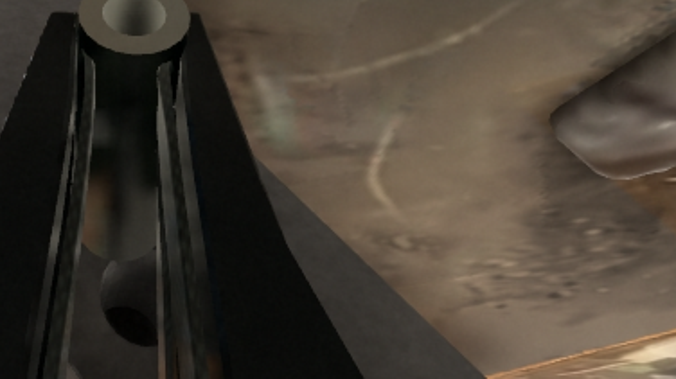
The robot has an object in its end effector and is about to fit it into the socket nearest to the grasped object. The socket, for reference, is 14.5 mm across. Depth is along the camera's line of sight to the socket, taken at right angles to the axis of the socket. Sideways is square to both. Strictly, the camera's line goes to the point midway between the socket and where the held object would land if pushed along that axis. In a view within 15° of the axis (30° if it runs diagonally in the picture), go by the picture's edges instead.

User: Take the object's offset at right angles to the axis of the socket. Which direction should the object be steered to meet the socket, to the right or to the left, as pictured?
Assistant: It should be steered to the right.

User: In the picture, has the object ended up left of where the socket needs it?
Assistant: Yes

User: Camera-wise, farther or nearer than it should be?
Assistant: Farther

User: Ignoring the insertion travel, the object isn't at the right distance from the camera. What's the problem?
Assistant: It's too far from the camera.

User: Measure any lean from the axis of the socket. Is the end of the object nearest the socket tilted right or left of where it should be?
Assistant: right

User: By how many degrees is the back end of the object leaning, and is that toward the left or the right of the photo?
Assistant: 7°, toward the left.

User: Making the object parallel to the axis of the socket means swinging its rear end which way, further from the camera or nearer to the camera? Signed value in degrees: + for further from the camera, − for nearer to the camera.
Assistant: -5

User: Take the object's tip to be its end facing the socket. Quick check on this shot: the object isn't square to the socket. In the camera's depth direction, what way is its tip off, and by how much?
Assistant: Toward the camera, 5°
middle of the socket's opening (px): (144, 294)
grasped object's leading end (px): (119, 217)
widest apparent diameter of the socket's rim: 100 px
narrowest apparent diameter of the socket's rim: 87 px
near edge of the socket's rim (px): (130, 342)
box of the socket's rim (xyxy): [100, 247, 188, 346]
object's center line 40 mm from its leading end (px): (133, 25)
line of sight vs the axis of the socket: 23 degrees
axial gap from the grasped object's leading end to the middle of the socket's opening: 14 mm
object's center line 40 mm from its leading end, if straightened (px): (162, 59)
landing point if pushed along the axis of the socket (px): (107, 257)
